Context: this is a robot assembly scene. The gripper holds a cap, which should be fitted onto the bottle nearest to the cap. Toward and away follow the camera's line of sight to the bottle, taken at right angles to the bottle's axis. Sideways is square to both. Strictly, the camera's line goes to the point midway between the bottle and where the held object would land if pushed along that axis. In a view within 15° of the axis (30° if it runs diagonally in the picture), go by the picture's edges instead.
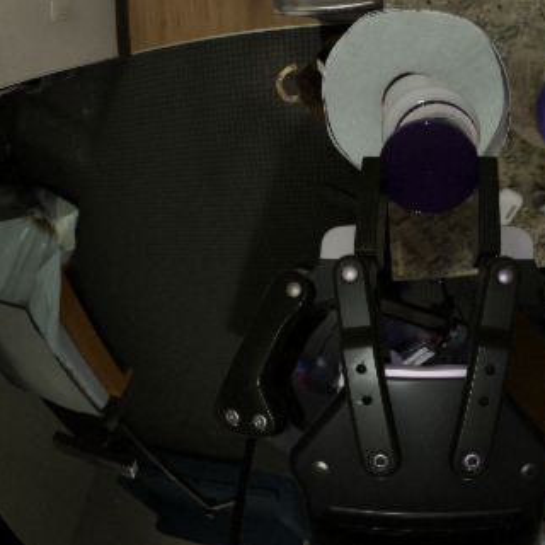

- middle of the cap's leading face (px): (429, 165)
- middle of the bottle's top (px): (438, 149)
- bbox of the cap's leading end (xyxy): [379, 117, 478, 208]
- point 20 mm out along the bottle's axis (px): (446, 165)
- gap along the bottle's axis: 20 mm
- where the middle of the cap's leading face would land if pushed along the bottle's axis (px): (423, 149)
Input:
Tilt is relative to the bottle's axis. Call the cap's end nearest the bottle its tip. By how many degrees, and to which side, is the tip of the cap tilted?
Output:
8.5° to the right
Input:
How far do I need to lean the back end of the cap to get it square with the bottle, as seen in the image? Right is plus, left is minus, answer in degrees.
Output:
8.5°
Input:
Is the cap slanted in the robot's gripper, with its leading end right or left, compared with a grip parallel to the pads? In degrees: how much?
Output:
Unclear from this view: probably between 27.0° left and 4.0° right. A closer look or another angle would help.
